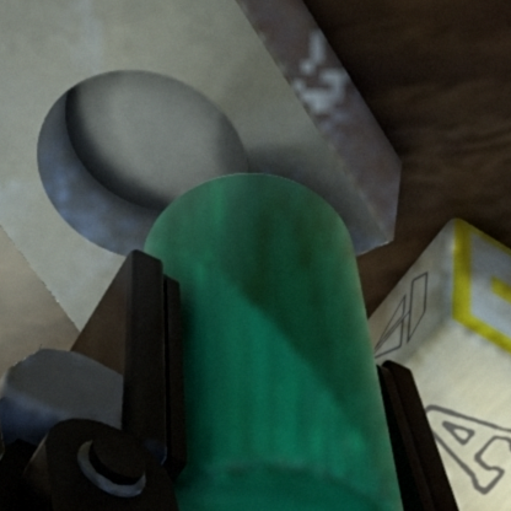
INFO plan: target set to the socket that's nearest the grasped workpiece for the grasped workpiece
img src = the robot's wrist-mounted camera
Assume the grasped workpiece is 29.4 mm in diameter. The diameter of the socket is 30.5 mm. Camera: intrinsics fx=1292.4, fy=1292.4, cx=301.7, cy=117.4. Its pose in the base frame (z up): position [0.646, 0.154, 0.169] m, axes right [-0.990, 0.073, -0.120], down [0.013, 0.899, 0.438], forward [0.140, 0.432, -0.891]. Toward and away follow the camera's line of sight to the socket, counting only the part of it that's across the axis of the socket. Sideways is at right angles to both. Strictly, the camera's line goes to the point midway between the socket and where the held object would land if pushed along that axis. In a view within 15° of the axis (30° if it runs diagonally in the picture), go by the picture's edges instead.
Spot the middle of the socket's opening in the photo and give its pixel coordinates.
(141, 168)
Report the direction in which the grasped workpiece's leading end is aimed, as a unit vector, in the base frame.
[0.18, 0.01, -0.98]
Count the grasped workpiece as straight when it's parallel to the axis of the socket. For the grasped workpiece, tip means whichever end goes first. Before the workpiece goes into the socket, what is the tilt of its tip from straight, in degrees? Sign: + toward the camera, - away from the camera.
-5°
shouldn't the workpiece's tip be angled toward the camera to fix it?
yes
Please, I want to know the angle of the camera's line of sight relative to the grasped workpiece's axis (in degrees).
31 degrees
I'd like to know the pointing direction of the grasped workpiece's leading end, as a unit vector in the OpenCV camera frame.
[-0.06, -0.42, 0.91]
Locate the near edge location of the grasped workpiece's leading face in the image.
(283, 174)
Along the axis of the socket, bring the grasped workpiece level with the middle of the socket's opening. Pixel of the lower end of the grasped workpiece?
(257, 235)
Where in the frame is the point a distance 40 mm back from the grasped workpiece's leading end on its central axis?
(256, 454)
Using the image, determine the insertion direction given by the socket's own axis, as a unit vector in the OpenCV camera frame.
[0.12, -0.44, 0.89]
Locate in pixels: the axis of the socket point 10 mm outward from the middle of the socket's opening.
(124, 203)
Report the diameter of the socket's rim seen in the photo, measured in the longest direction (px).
217 px
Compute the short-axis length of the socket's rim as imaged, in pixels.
184 px
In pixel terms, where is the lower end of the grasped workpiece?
(248, 264)
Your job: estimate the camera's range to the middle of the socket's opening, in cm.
18.4 cm
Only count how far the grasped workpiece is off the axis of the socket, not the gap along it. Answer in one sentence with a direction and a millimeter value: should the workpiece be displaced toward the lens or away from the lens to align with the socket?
It should be displaced 3.7 mm toward the lens.
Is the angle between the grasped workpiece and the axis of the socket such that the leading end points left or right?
Left
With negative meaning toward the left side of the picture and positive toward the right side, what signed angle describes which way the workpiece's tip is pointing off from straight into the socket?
-9°
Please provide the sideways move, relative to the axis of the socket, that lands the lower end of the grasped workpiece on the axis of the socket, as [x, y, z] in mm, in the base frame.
[15.5, -11.1, 0.0]
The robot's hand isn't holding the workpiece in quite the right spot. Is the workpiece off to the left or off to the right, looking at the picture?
It's off to the right.
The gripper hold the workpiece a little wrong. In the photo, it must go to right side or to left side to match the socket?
Left side
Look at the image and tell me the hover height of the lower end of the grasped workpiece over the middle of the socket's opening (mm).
7.6 mm
